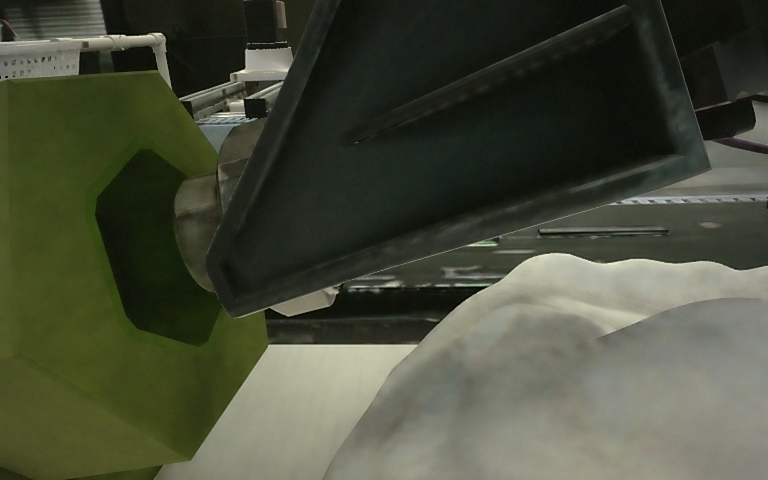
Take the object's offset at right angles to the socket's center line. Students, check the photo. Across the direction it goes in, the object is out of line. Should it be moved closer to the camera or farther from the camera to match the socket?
Closer
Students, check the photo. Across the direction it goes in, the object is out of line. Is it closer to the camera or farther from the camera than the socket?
Farther
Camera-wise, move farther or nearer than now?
Nearer
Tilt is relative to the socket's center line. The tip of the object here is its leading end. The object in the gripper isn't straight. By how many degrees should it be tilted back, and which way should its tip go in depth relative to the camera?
8°, tip away from the camera
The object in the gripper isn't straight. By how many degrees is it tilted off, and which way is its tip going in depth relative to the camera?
8°, tip toward the camera
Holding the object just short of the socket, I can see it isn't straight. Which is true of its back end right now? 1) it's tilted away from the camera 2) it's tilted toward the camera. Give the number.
1
